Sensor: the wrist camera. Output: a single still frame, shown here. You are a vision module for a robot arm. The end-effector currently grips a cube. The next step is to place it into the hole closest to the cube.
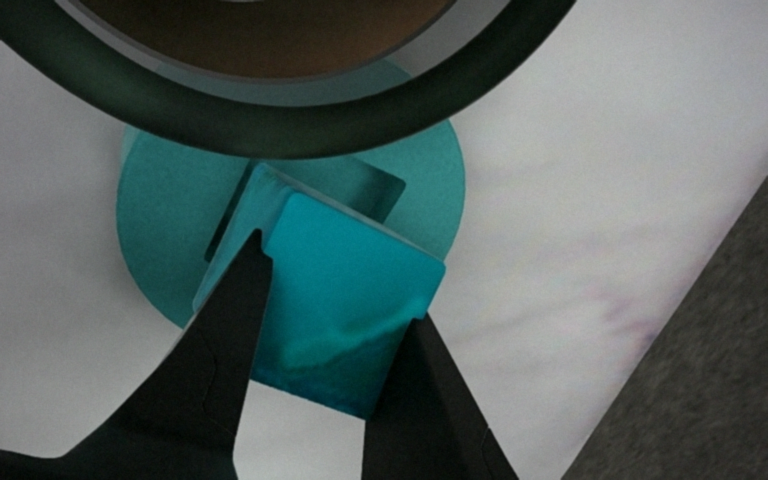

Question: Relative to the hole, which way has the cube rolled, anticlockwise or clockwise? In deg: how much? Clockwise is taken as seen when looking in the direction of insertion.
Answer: 4 degrees clockwise

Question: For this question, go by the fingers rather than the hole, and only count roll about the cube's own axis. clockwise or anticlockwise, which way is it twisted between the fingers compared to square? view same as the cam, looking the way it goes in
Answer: clockwise

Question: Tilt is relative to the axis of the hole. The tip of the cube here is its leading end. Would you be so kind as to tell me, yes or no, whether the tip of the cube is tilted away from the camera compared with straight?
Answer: Yes

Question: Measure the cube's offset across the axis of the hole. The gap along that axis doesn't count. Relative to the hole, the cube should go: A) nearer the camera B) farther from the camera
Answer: A

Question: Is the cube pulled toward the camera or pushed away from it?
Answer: pushed

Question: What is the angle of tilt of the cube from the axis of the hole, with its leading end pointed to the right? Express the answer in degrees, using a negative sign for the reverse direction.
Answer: -10

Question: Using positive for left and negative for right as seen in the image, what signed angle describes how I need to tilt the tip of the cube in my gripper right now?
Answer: -10°

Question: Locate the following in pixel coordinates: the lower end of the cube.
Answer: (291, 264)

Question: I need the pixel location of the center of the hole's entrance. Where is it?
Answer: (304, 219)

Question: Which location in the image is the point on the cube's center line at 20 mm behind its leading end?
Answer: (312, 282)

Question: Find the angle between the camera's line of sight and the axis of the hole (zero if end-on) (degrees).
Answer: 31

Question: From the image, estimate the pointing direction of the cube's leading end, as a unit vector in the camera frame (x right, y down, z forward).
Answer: [-0.37, -0.17, 0.91]

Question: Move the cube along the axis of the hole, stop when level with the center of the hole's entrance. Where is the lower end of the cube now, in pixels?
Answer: (282, 238)
